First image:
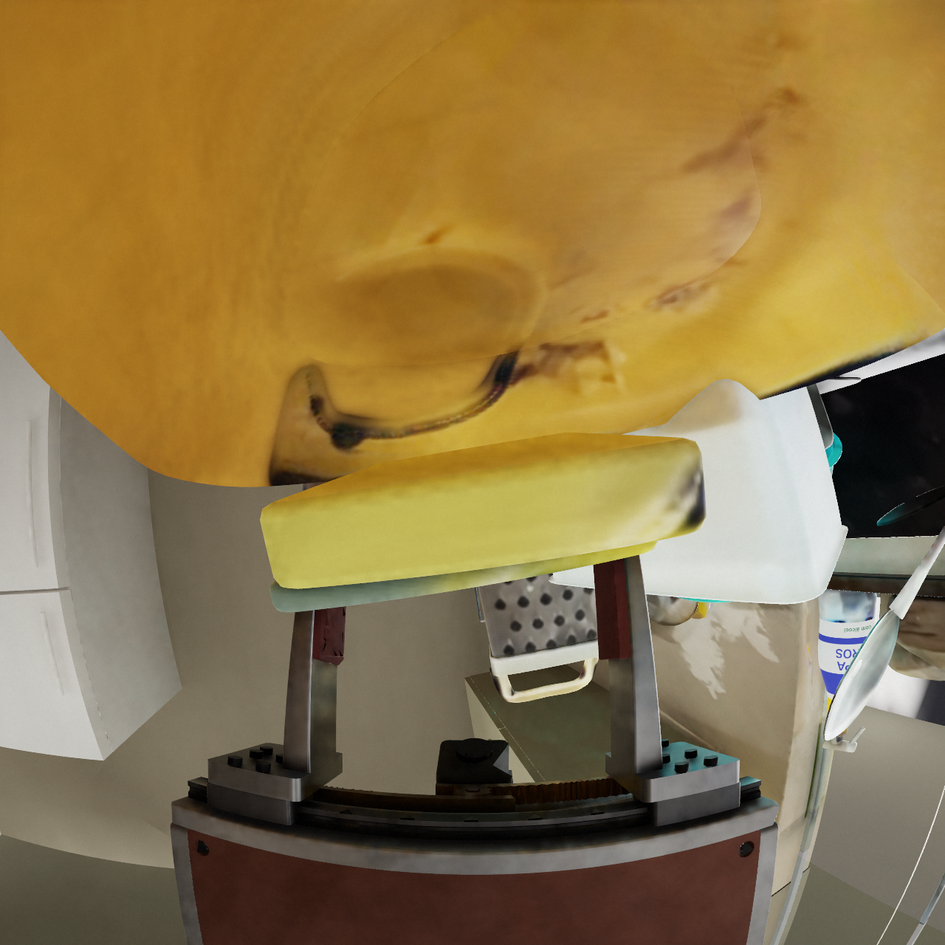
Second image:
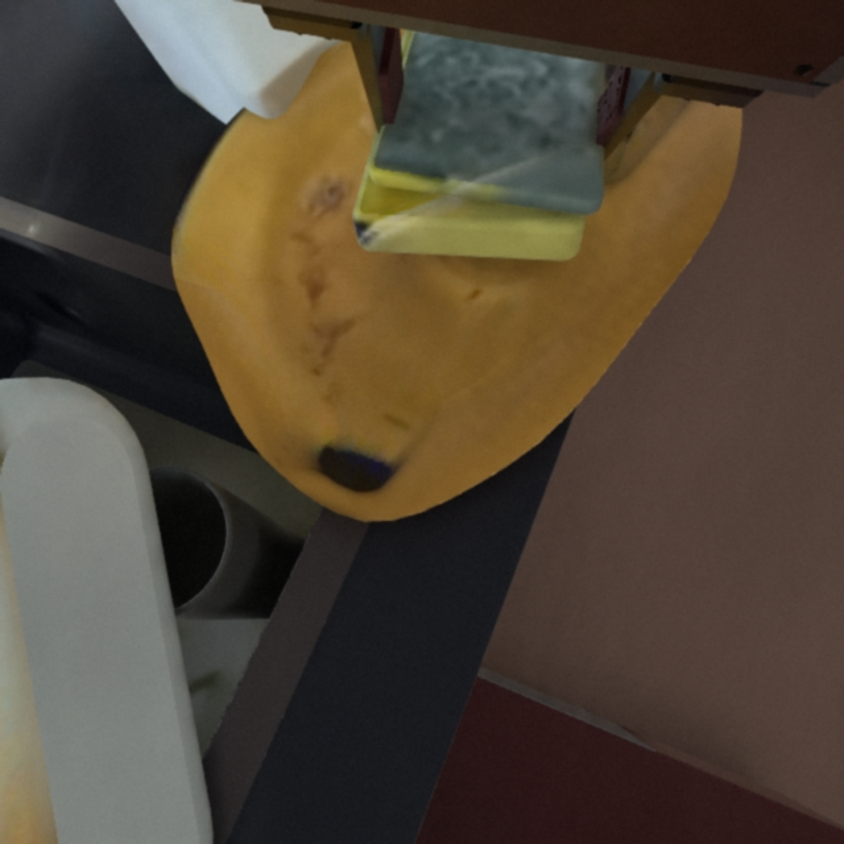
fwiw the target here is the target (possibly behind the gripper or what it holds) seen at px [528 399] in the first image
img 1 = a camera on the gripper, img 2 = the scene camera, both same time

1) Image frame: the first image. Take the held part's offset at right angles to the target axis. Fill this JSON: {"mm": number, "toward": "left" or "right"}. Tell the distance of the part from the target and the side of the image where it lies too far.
{"mm": 17, "toward": "left"}
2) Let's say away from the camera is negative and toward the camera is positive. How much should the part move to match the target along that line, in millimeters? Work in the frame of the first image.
+14 mm
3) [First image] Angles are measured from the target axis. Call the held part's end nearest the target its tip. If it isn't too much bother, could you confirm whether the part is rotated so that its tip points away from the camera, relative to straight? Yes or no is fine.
No
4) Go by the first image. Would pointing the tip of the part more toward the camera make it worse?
Yes
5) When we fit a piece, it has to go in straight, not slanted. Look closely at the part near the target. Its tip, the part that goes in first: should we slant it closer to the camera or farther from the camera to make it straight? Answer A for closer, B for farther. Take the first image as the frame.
B
